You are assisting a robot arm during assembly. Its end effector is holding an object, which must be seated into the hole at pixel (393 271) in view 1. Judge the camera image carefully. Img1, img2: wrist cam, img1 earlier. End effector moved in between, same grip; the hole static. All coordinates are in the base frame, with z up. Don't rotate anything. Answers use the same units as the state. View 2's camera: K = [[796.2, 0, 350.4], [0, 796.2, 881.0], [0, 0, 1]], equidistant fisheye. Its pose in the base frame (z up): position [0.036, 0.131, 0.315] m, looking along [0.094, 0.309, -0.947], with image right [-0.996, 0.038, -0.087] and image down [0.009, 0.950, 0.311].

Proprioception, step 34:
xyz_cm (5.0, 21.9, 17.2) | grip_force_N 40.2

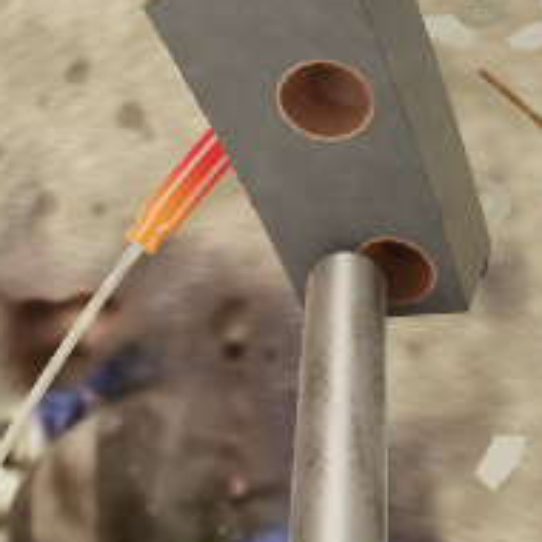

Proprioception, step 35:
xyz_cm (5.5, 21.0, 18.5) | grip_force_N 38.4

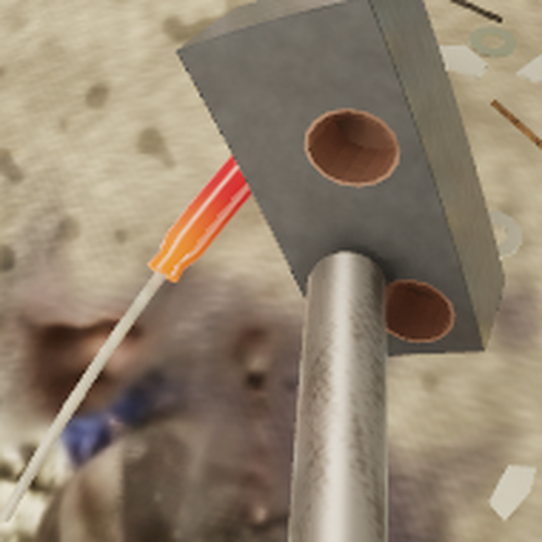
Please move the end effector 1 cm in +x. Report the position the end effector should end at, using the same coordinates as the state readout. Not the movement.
(6.5, 21.0, 18.5)
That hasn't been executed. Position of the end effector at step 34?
(5.0, 21.9, 17.2)
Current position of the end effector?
(5.5, 21.0, 18.5)
